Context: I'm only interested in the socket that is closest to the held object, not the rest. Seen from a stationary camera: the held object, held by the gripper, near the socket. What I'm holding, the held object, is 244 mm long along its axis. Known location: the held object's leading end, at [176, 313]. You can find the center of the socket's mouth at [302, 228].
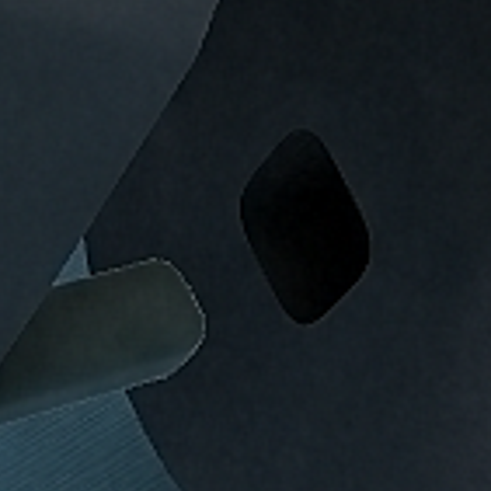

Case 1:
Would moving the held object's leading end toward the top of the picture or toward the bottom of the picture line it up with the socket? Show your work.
Leading end at [176, 313], socket at [302, 228]
Gap along the axis ≈ 13.6 mm
Pushed straight in, it lands at [332, 279]
Its miss has a component of 56.5 px toward the bottom of the picture
Scale that way ≈ 14.28 px/mm
Offset = 56.5 / 14.28 = 4.0 mm
Final answer: up
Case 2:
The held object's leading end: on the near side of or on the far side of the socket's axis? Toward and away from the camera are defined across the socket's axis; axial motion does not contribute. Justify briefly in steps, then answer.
Leading end at [176, 313], socket at [302, 228]
Gap along the axis ≈ 13.6 mm
Pushed straight in, it lands at [332, 279]
Its miss has a component of 19.0 px to the near side
Scale that way ≈ 9.08 px/mm
Offset = 19.0 / 9.08 = 2.1 mm
Final answer: near side
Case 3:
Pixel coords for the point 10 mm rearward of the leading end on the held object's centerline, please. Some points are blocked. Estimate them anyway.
[52, 348]
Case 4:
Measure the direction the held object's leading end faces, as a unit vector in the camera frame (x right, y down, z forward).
[0.80, -0.25, 0.54]
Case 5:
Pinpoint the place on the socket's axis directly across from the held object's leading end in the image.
[146, 258]
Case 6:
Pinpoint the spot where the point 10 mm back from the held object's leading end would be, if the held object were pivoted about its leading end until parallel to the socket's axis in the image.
[49, 340]
